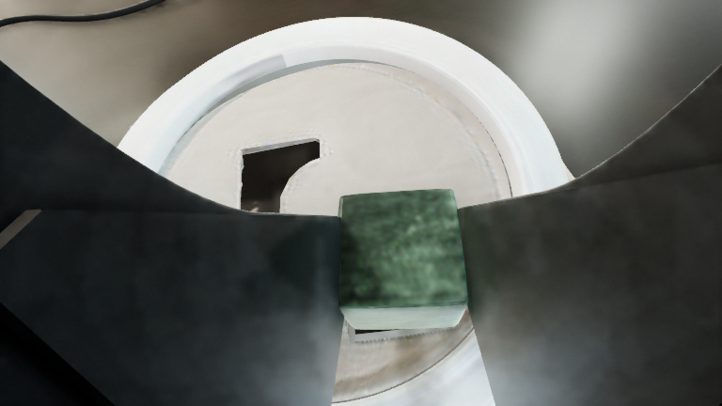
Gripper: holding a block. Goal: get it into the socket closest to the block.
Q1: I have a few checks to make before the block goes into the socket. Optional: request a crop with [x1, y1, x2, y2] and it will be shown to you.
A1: [310, 156, 560, 406]
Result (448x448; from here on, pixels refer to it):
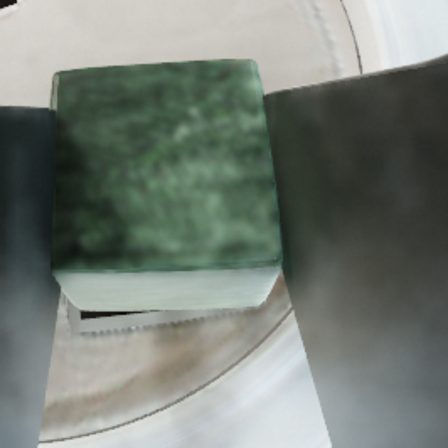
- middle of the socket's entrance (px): [153, 229]
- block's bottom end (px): [164, 220]
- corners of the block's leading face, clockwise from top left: [76, 144], [245, 135], [265, 308], [76, 313]
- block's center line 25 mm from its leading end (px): [159, 169]
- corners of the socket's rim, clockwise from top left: [48, 161], [228, 130], [271, 306], [70, 338]
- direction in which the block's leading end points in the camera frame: [0.12, 0.45, 0.88]
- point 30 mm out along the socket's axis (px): [148, 180]

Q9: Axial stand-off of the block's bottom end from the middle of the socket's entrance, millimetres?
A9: Can't tell exactly from nearly end-on: about 8 to 23 mm. A look from the side would settle it.
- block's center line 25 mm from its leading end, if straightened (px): [161, 172]
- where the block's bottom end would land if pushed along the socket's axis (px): [165, 244]

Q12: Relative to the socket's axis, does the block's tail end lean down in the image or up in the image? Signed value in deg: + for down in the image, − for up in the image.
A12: -1

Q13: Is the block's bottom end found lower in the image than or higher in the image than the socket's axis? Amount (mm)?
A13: lower, 2.9 mm

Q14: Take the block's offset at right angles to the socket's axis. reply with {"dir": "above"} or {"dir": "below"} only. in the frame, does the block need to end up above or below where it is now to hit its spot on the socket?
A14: {"dir": "above"}

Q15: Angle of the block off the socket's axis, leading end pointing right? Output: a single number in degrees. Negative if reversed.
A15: 1

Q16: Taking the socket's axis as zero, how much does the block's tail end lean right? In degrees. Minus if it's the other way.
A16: -1

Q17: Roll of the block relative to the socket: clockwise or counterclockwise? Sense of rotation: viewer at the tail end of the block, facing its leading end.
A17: clockwise

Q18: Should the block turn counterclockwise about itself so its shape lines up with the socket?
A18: yes

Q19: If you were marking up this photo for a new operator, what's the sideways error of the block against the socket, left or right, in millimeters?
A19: Right, 2.1 mm

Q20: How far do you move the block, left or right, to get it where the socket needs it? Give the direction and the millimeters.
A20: 2.1 mm left
